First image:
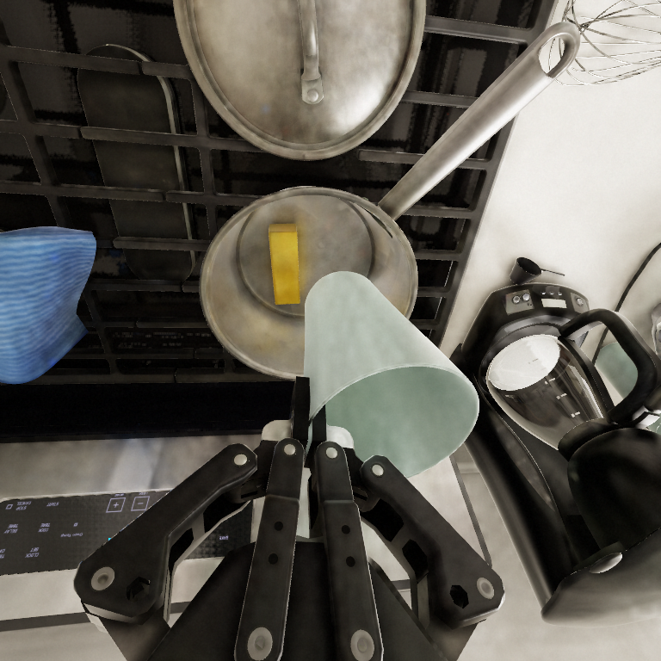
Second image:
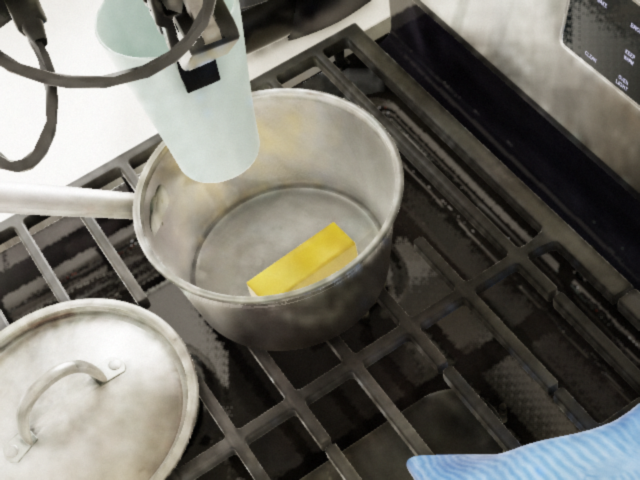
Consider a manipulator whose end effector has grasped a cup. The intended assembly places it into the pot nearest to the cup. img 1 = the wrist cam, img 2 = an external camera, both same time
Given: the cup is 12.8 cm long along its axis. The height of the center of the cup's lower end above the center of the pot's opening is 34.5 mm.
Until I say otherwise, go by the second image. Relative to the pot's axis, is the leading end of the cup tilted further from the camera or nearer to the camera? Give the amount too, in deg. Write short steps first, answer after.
If it were straight, the cup would be seen about 43° from end-on
It's seen about 46° from end-on
Its tail end leans 46 - 43 = 3° further from the camera, so its leading end points nearer to the camera
=> Nearer, 3°

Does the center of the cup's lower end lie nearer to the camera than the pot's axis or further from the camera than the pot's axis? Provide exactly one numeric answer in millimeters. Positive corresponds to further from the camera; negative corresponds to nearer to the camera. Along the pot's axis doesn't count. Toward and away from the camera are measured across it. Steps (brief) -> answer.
The second image: leading end at [219, 153], pot at [266, 187]
The first image: leading end at [340, 303], pot at [312, 301]
Let g be the gap along the axis, d the offset away from the second image's camera, and s the offset to the right in the second image
s ≈ -23.6 mm
In the second image it looks 31.6 mm out along the axis: 0.65 g + 0.76 d + 0.02 s = 31.6
In the first image it looks 22.0 mm across the axis (right is positive): 0.9 d - 0.45 s = 22.0
Solving: g = 34.6 mm, d = 12.6 mm
=> 12.6

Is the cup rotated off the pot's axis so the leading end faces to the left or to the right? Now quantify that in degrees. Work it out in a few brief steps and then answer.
Leading end at [219, 153]
50 mm back along its center line: [200, 101]
If it were straight, that would be at [203, 103]
The difference has a component of 2.1 px to the left
At about 1.54 px/mm, that's 2.1 / 1.54 = 1.4 mm
Its tail end leans asin(1.4 / 50) = 2° that way, so its leading end points to the right
=> Right, 2°

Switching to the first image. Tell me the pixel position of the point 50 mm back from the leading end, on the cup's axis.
[355, 340]

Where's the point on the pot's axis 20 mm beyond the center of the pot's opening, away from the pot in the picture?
[314, 313]

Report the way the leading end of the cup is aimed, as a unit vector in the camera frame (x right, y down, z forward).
[-0.17, -0.56, 0.81]

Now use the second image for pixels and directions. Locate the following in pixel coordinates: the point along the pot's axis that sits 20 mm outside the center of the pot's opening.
[261, 169]

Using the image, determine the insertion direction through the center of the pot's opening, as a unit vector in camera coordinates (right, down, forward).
[0.14, 0.58, 0.80]

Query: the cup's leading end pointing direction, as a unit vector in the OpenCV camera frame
[0.19, 0.62, 0.76]

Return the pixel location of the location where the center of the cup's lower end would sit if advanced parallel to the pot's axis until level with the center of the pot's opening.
[230, 184]

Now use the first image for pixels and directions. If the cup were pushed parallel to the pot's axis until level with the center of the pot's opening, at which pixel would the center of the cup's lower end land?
[335, 283]

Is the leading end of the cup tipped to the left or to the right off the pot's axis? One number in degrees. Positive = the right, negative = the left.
-4

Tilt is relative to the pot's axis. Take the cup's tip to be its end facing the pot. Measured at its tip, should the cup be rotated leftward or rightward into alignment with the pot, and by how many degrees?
Rightward, 4°
